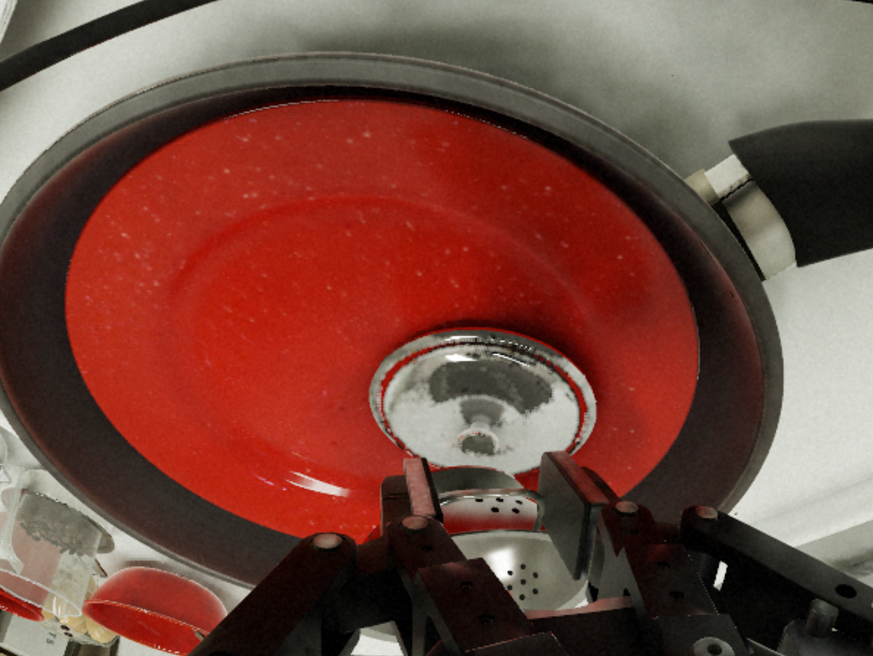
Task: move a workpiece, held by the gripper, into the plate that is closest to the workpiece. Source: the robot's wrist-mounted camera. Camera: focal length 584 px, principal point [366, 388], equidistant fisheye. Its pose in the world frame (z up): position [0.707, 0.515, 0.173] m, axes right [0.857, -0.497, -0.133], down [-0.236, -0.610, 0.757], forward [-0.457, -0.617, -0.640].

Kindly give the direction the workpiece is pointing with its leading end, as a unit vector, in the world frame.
[-0.16, 0.03, -0.99]
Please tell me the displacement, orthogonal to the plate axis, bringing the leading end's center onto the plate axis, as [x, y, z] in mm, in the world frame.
[-23.6, 36.3, 0.0]
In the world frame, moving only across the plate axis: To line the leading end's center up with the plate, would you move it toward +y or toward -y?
+y
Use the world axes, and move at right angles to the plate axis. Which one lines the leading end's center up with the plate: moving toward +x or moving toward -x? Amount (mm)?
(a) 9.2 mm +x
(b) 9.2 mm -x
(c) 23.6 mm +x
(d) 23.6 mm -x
d
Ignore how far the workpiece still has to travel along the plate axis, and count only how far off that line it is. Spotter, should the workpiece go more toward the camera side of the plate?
Yes
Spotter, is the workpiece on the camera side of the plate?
No
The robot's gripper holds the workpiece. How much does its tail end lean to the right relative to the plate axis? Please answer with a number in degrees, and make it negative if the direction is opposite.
9
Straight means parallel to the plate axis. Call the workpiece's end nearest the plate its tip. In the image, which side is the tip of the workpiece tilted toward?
Left
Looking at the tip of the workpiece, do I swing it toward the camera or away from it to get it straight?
Toward
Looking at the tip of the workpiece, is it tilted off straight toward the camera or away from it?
Away
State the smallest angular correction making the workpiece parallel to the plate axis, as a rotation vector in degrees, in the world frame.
[-2, -9, 0]
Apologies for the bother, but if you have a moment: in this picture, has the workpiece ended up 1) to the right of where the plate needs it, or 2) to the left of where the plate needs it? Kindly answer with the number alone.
1
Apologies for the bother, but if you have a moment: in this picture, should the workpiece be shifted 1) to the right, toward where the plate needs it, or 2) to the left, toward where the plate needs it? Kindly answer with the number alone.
2
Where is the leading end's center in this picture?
[455, 507]
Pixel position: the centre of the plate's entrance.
[367, 414]
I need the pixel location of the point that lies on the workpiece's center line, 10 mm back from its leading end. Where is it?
[457, 528]
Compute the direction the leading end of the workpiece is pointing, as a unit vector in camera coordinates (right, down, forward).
[-0.02, -0.72, 0.69]
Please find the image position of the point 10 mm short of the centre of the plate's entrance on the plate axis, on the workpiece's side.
[364, 434]
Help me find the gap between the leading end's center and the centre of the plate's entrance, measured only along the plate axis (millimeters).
26.7 mm
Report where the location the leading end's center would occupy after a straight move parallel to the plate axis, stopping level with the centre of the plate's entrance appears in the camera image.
[458, 451]
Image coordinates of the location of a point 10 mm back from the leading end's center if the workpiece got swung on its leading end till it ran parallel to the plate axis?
[453, 529]
